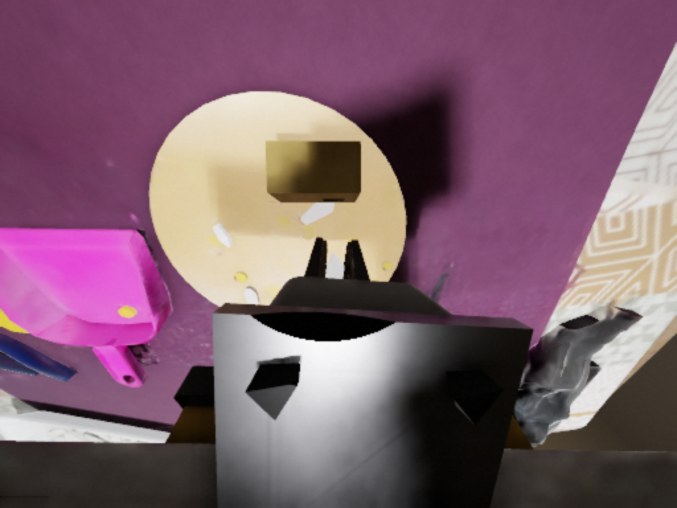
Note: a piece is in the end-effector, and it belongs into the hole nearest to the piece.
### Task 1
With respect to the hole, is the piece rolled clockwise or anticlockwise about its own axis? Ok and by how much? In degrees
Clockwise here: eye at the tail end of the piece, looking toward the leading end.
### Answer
Can't tell exactly from this view: somewhere between 7° clockwise and 26° anticlockwise. A closer look or another angle would help.
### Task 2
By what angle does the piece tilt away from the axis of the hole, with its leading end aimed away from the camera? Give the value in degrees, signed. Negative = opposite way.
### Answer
-1
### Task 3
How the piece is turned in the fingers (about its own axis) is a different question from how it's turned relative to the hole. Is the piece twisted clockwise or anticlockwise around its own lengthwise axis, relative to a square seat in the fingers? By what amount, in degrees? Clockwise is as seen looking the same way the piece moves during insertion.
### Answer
Unclear from this view: probably between 7° clockwise and 26° anticlockwise. A closer look or another angle would help.
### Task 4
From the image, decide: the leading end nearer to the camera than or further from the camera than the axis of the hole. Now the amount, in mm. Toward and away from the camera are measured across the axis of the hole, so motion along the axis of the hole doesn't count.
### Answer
Hard to tell from this view: somewhere between 13.0 mm nearer and 4.0 mm further. I'd look again from closer, or from another side.
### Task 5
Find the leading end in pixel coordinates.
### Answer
[333, 252]
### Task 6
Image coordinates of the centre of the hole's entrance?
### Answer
[333, 199]
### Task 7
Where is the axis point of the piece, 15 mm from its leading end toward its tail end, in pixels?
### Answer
[334, 276]
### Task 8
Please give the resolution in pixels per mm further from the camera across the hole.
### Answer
0.3
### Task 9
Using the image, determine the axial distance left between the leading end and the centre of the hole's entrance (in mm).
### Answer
34.6 mm
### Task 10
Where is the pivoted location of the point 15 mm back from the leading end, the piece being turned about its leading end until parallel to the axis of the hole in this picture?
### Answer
[334, 276]
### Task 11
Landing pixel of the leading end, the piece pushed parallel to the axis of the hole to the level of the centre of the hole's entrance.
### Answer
[333, 197]
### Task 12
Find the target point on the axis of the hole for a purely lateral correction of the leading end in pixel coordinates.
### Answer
[334, 252]
